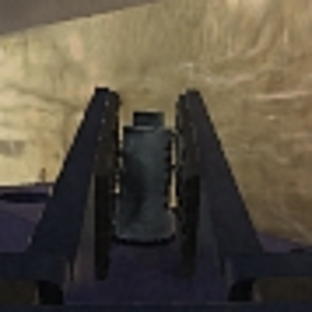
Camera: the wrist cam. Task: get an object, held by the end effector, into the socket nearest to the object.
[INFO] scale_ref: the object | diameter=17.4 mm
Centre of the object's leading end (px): [142, 231]
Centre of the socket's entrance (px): [141, 237]
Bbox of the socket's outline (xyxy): [107, 227, 176, 247]
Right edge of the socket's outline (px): [176, 238]
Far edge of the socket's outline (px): [142, 227]
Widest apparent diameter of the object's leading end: 63 px
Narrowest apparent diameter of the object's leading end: 19 px
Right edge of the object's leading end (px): [173, 232]
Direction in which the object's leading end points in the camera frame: [-0.08, 0.98, 0.18]
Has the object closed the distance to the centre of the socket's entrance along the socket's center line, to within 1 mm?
Yes
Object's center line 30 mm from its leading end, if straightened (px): [148, 124]
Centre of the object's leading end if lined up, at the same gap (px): [142, 234]
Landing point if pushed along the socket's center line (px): [142, 233]
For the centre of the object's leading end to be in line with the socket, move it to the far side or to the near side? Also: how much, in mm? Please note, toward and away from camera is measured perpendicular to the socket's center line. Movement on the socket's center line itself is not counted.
Unclear from this view: somewhere between 7 mm to the near side and 8 mm to the far side. I'd look again from closer, or from another side.
